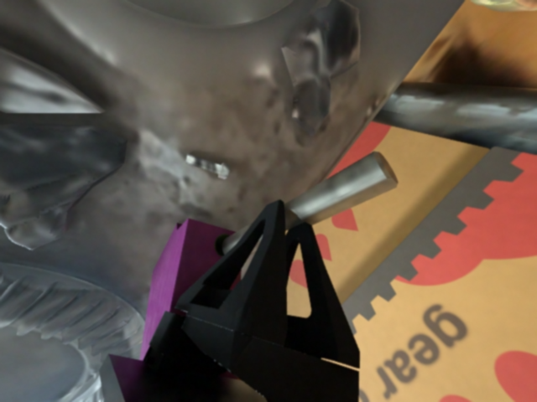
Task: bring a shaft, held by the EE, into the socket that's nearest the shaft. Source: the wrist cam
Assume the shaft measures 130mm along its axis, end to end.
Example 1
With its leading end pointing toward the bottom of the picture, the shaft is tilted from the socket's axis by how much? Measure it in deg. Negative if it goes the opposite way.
-2.6
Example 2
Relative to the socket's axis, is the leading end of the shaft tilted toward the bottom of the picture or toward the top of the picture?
Up
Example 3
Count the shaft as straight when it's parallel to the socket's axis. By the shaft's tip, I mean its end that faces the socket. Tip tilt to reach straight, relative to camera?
2.0° away from the camera.
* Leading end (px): (231, 248)
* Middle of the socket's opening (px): (226, 246)
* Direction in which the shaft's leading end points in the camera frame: [-0.67, 0.43, 0.60]
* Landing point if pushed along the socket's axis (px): (230, 249)
